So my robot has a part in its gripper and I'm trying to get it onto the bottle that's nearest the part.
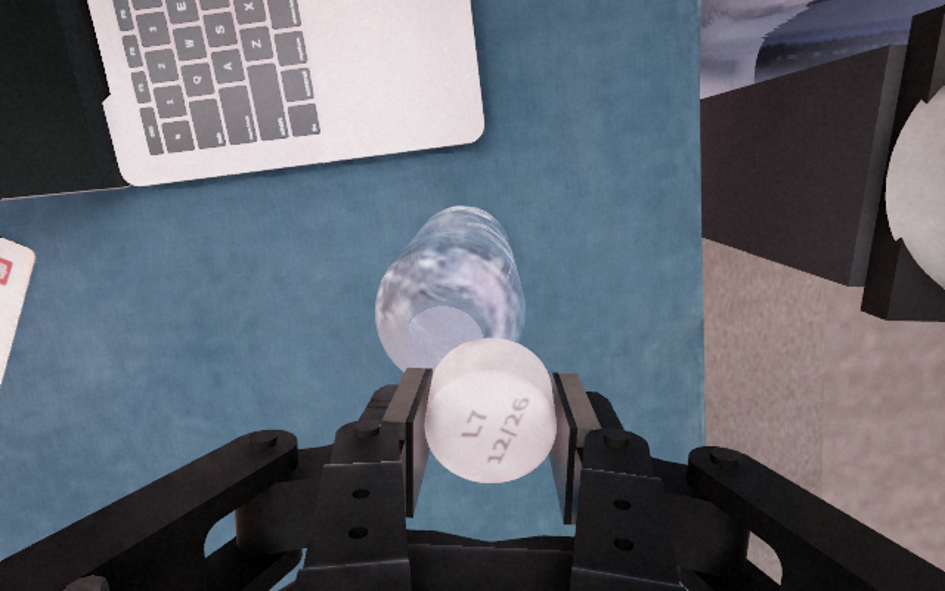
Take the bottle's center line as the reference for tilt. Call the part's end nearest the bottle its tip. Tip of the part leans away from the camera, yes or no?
No
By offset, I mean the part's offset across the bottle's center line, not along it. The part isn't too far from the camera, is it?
Yes, it is.
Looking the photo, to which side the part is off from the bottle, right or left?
Right
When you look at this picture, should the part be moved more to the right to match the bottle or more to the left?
left
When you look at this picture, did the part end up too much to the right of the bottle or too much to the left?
right
